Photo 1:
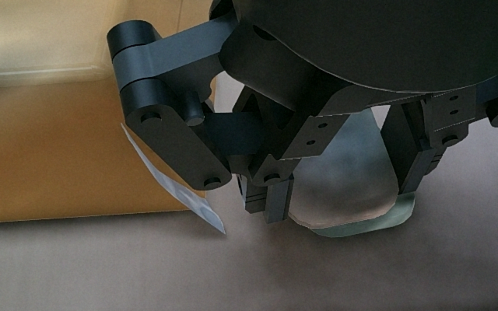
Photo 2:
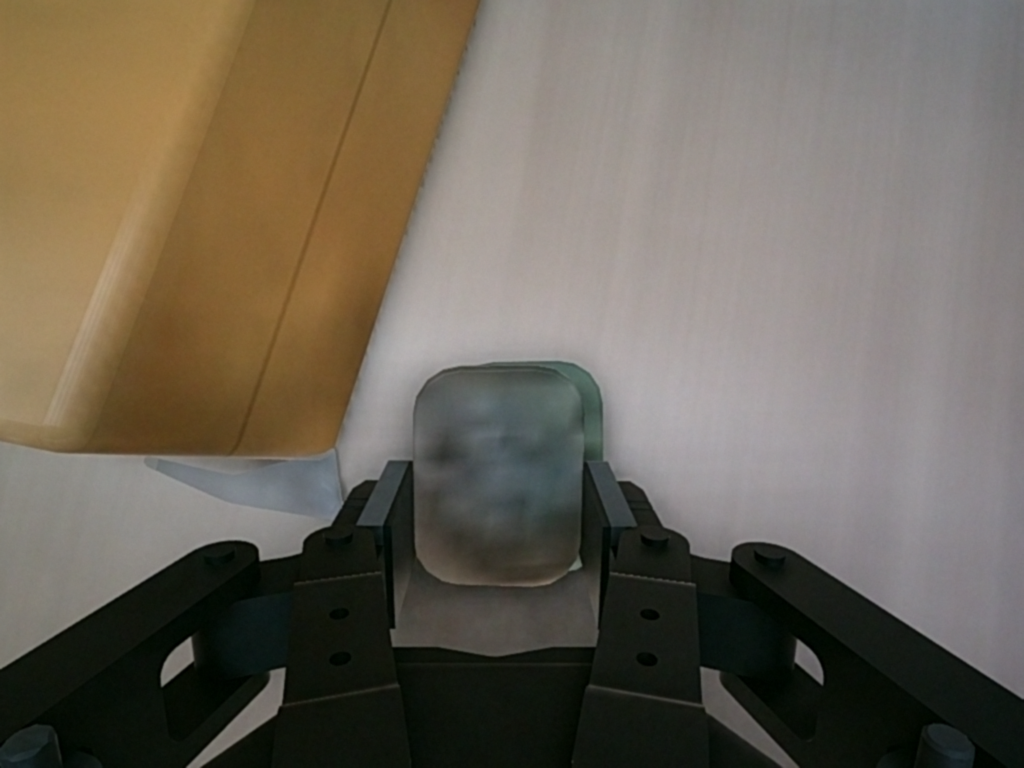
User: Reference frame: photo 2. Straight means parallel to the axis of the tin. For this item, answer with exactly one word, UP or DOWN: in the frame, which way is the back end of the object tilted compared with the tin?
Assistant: DOWN

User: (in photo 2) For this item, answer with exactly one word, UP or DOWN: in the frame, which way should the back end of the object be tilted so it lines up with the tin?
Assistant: UP

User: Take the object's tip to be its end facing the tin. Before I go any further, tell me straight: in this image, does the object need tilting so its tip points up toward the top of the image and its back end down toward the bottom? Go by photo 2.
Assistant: No

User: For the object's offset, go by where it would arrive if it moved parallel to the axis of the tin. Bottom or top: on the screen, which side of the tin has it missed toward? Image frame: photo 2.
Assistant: bottom

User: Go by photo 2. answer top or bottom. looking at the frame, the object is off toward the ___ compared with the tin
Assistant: bottom

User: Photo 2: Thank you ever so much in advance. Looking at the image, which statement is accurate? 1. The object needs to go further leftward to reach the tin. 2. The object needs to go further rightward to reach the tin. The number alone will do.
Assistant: 2
